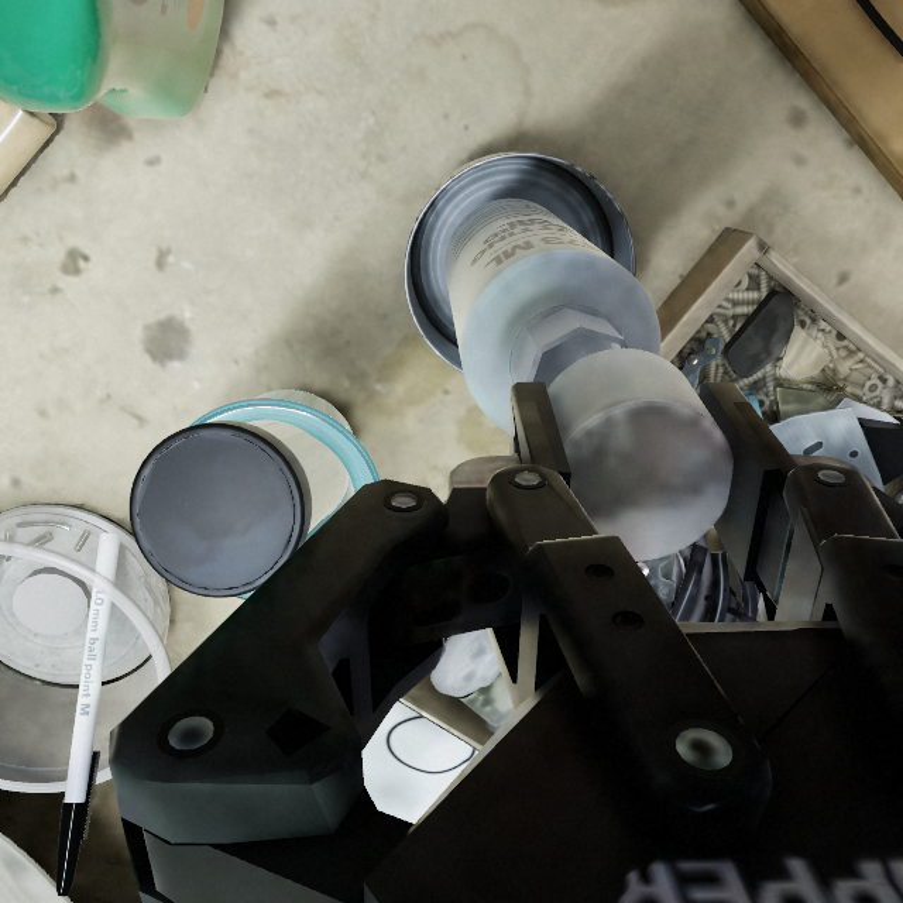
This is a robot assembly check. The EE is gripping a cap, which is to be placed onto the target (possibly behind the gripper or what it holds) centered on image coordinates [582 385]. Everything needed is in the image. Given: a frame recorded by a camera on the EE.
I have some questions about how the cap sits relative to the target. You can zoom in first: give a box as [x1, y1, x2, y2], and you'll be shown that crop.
[510, 310, 780, 580]
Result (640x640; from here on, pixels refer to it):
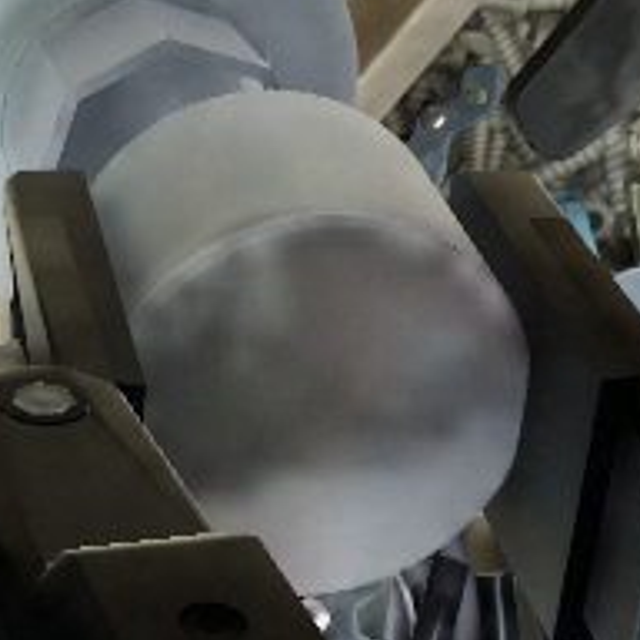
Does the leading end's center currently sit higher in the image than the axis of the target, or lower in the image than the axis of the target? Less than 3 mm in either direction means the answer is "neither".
neither
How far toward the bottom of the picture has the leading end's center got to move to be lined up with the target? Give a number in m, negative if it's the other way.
-0.0009
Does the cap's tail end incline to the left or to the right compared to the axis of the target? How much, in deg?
1° left
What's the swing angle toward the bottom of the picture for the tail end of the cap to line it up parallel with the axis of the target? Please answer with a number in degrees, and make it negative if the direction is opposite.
-6
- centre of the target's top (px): [172, 178]
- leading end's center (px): [252, 269]
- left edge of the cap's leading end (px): [61, 269]
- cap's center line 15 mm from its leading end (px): [287, 351]
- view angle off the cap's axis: 28°
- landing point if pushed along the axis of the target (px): [200, 187]
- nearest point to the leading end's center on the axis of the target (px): [221, 259]
